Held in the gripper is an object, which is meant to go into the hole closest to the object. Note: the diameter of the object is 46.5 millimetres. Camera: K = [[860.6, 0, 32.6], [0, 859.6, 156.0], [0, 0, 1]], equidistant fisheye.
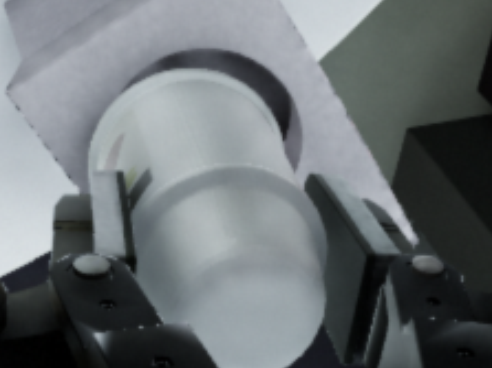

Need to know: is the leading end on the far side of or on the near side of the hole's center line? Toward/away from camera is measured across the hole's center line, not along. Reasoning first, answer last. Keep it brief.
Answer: Leading end at [186, 162], hole at [204, 144]
Gap along the axis ≈ 6.2 mm
Pushed straight in, it lands at [186, 152]
Its miss has a component of 6.9 px to the far side
Scale that way ≈ 3.83 px/mm
Offset = 6.9 / 3.83 = 1.8 mm
Answer: Far side
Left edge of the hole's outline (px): [106, 152]
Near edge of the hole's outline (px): [195, 48]
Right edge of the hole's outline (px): [302, 135]
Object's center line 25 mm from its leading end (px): [203, 206]
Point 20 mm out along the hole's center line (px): [208, 178]
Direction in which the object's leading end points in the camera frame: [0.02, -0.36, 0.93]
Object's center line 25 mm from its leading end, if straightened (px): [189, 209]
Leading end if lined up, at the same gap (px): [205, 154]
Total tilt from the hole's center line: 7°
